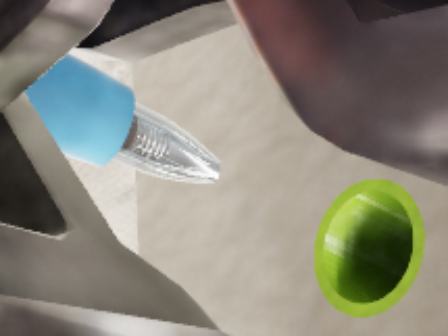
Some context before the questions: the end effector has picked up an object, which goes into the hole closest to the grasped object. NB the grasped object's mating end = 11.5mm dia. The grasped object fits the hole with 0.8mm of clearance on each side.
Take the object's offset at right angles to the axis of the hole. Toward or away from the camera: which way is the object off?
Away from the camera

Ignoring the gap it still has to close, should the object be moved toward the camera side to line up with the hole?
Yes

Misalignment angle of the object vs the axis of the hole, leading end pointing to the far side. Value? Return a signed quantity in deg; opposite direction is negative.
-8.6

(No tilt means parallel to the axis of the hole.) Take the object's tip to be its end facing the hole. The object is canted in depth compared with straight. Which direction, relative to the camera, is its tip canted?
Toward the camera

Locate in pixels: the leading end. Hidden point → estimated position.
[213, 171]

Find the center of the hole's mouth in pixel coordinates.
[366, 246]

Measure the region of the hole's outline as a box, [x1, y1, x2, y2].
[323, 190, 413, 303]

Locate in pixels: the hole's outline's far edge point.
[328, 227]

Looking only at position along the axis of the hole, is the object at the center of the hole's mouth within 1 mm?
no

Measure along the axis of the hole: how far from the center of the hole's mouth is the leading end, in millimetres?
22 mm

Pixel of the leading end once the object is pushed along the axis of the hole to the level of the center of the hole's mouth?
[356, 241]

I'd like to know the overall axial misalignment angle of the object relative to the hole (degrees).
8.7°
